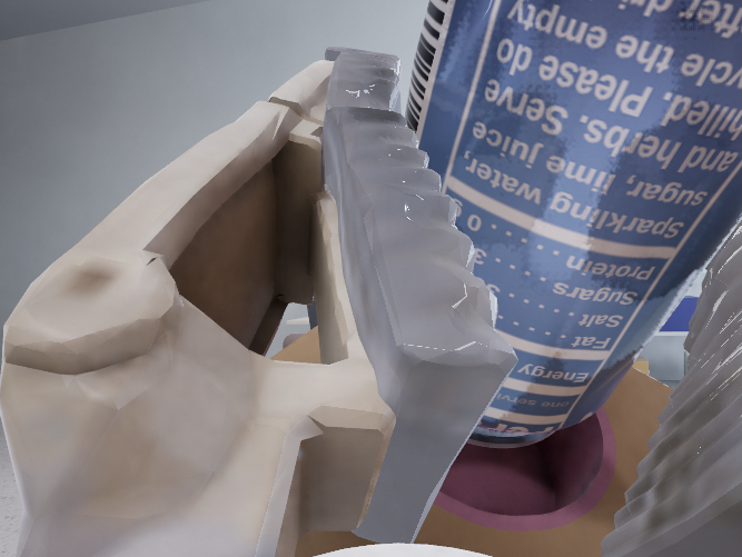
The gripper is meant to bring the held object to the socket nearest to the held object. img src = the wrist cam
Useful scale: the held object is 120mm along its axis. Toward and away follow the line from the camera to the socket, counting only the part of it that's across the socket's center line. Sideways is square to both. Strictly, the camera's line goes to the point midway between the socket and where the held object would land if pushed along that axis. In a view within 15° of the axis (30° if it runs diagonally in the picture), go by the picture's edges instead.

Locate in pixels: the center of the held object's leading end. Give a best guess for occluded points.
(475, 364)
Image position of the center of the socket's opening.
(490, 403)
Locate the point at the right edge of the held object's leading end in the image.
(569, 407)
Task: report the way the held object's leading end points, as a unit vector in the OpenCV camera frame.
[-0.23, 0.75, 0.62]
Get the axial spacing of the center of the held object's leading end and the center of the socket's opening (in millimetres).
13.5
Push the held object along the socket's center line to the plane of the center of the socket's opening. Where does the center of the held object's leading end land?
(462, 395)
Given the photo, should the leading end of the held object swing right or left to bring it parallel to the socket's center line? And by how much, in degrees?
0.7 deg right
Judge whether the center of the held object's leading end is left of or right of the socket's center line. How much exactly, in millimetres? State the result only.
8.1 mm left
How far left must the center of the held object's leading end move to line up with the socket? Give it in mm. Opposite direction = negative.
-8.1
